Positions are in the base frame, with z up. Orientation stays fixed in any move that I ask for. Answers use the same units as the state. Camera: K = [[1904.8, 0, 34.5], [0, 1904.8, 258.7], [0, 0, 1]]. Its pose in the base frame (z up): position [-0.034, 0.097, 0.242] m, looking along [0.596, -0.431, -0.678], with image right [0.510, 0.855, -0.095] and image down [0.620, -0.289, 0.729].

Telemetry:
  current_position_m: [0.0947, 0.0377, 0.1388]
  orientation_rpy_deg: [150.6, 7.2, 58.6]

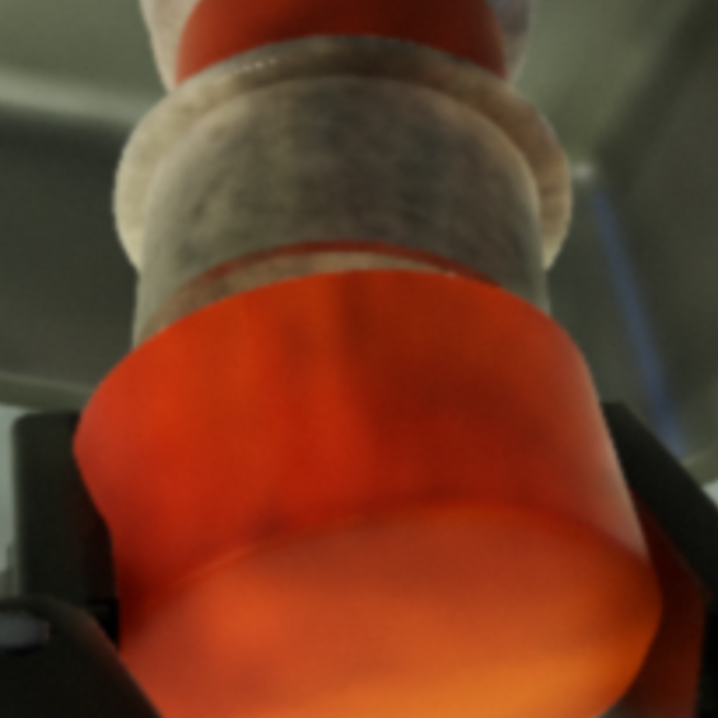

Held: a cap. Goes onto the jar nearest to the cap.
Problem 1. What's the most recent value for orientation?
[150.6, 7.2, 58.6]
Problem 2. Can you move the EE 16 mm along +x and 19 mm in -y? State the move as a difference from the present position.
[0.0160, -0.0190, 0.0000]
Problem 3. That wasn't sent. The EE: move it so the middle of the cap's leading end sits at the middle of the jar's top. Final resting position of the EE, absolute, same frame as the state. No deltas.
[0.1032, 0.0350, 0.1258]
